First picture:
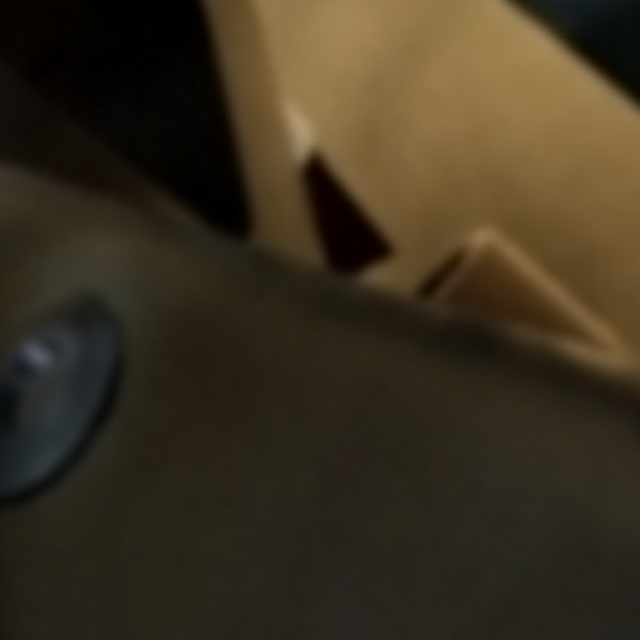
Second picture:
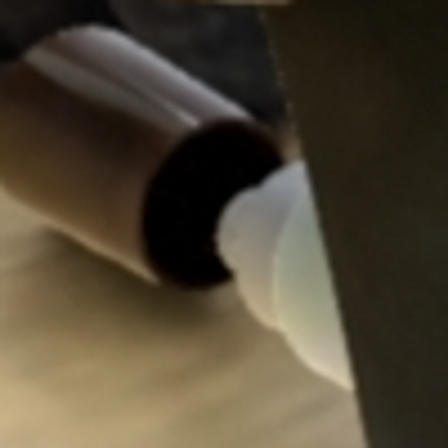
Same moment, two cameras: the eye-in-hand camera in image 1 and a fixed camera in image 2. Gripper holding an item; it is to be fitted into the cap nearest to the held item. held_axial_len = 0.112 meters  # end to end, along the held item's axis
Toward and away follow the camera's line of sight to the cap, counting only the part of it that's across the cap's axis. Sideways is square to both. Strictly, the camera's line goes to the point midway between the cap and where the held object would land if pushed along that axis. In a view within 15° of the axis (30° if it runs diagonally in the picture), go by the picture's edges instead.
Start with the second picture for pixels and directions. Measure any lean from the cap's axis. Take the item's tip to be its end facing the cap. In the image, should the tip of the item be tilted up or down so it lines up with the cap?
up

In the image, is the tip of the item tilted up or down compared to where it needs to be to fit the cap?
down

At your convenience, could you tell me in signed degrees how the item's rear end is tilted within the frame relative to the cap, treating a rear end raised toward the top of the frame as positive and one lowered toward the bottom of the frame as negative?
+8°

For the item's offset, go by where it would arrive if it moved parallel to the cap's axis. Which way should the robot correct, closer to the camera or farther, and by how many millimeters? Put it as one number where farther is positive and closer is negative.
+1.4 mm

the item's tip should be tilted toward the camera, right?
yes

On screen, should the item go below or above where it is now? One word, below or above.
above

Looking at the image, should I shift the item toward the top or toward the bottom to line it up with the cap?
Shift it toward the top of the image.
